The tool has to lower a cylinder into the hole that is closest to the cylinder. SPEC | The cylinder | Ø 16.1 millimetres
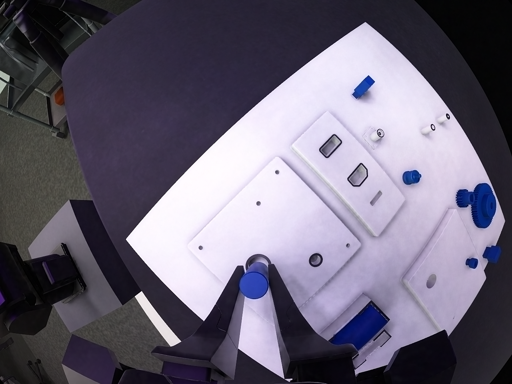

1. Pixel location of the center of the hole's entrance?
(258, 266)

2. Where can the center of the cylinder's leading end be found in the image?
(258, 272)

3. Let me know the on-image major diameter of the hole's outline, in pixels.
20

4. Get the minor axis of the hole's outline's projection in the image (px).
19

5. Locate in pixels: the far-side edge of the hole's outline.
(259, 276)

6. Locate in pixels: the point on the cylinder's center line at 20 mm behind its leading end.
(256, 276)

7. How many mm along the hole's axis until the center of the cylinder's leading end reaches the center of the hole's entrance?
Can't tell exactly at this size: roughly 0 to 18 mm. A closer look would settle it.

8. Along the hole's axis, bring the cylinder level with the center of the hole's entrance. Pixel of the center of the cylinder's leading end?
(258, 266)

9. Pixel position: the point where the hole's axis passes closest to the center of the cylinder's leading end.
(258, 272)

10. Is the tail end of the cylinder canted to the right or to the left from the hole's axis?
Left

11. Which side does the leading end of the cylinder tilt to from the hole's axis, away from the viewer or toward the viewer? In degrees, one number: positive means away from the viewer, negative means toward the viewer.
9

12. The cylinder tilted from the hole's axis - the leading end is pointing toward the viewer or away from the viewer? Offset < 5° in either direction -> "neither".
Away

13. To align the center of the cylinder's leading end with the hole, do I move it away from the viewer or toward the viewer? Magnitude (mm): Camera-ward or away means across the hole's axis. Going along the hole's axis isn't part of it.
0.1 mm away
